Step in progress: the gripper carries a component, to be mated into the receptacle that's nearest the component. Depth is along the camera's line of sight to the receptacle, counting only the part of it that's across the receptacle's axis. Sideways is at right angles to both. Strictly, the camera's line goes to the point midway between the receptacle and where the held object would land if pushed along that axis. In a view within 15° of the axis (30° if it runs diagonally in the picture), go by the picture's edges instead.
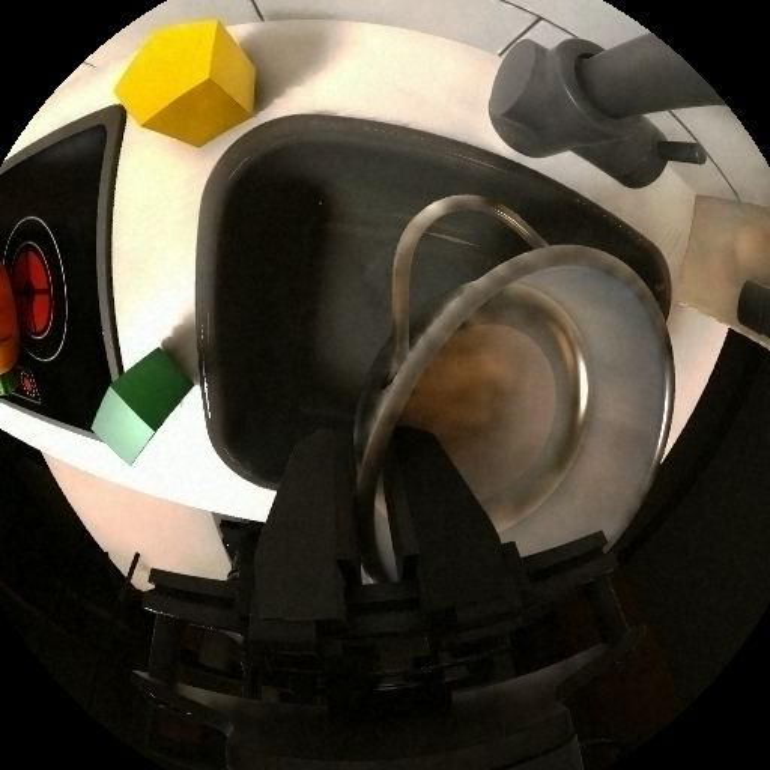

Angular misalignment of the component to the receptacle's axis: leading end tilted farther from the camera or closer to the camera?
farther
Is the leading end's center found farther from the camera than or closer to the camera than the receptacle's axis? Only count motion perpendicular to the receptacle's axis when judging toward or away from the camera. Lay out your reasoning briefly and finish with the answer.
Leading end at [486, 420], receptacle at [470, 372]
Gap along the axis ≈ 15.5 mm
Pushed straight in, it lands at [474, 400]
Its miss has a component of 26.3 px farther from the camera
Scale that way ≈ 1.85 px/mm
Offset = 26.3 / 1.85 = 14.2 mm
Answer: farther
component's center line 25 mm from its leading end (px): [521, 443]
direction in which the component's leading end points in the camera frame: [-0.22, -0.22, 0.95]
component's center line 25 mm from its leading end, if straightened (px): [509, 460]
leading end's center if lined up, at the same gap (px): [482, 389]
